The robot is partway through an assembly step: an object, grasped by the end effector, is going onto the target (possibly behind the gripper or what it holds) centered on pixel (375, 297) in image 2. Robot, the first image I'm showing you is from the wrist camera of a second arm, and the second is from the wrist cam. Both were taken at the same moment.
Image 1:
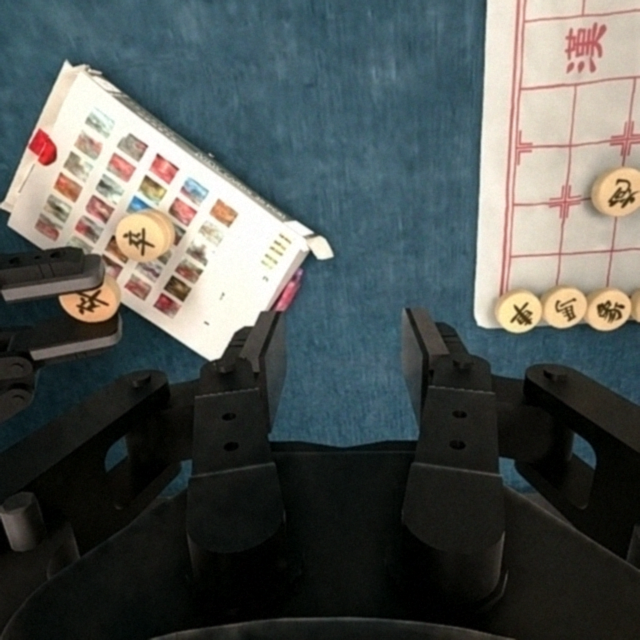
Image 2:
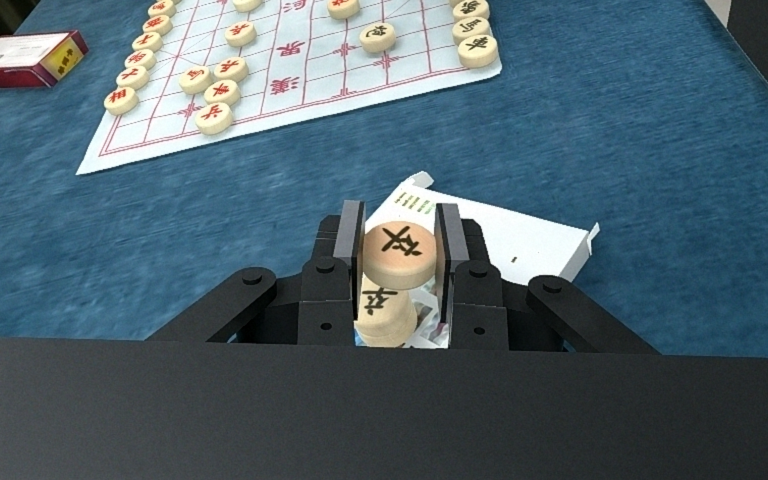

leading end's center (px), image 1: [93, 289]
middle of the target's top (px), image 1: [138, 239]
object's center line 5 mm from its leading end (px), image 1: [90, 295]
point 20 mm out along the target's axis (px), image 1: [123, 248]
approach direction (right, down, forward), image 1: [0.04, -0.37, 0.93]
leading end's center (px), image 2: [398, 265]
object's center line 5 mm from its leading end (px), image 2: [399, 254]
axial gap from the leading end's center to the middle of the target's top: 32 mm
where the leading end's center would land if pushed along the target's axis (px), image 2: [418, 317]
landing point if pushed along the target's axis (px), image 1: [121, 271]
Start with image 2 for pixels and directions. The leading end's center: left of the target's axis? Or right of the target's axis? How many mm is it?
12 mm right
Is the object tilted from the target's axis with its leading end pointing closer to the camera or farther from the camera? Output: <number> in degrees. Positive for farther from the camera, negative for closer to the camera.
-2
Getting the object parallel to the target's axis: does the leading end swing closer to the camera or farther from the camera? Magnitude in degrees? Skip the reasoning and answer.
2 deg farther
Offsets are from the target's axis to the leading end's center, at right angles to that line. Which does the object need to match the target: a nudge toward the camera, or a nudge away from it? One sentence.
It needs a nudge away from the camera.
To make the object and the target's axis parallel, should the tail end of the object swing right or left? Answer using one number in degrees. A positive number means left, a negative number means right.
16
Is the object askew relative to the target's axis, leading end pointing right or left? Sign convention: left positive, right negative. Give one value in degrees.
16
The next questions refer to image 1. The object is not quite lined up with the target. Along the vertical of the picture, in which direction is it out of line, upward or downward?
Downward
